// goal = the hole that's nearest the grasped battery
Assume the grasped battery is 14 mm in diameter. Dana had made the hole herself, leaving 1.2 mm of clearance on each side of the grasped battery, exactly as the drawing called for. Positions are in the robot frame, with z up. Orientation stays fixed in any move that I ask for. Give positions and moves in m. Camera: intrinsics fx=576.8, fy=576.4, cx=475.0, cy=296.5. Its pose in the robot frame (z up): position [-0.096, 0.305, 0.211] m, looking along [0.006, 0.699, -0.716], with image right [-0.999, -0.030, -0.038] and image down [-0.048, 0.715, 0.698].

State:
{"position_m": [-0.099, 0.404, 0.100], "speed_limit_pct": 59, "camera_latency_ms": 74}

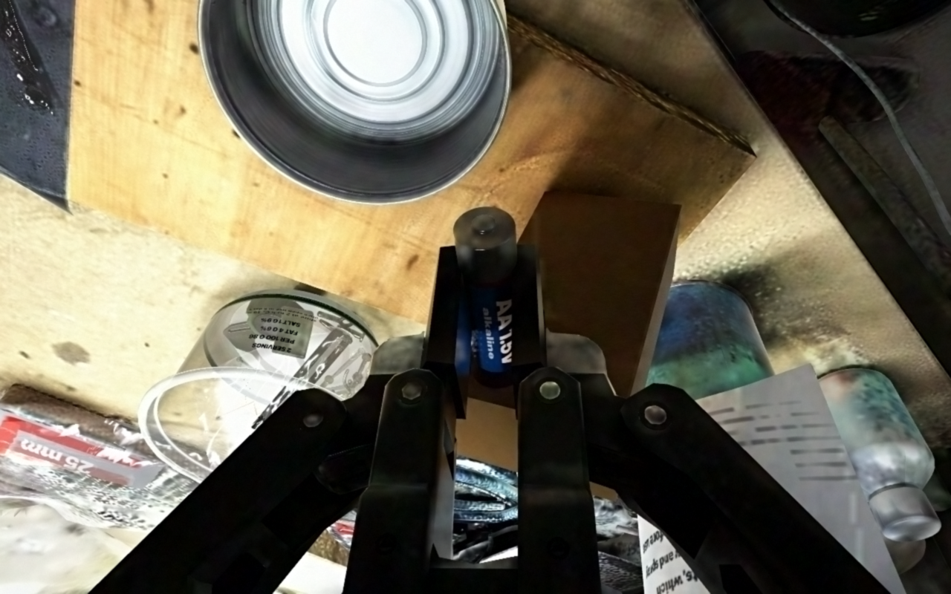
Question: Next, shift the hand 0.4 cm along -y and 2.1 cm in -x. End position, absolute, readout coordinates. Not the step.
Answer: [-0.120, 0.400, 0.100]
